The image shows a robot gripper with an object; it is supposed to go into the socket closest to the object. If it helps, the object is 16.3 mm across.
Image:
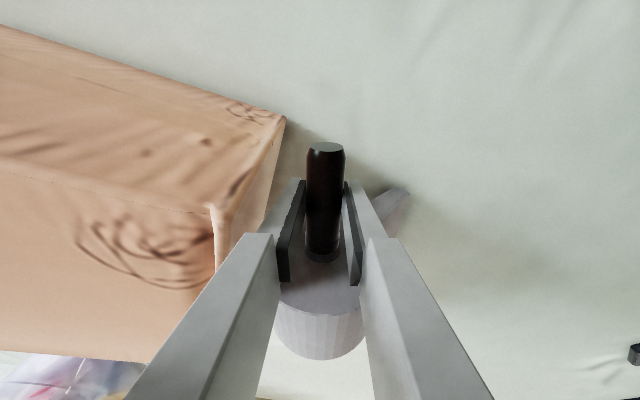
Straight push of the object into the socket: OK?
No. Move the object 3.2 mm to the far side. Then push it straight in.
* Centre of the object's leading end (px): x=322, y=241
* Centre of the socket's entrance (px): x=322, y=247
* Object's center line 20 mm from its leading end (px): x=323, y=208
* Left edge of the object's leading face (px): x=305, y=241
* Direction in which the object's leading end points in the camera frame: [-0.03, 0.84, 0.53]
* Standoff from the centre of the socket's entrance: 7.5 mm
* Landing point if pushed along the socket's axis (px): x=321, y=252
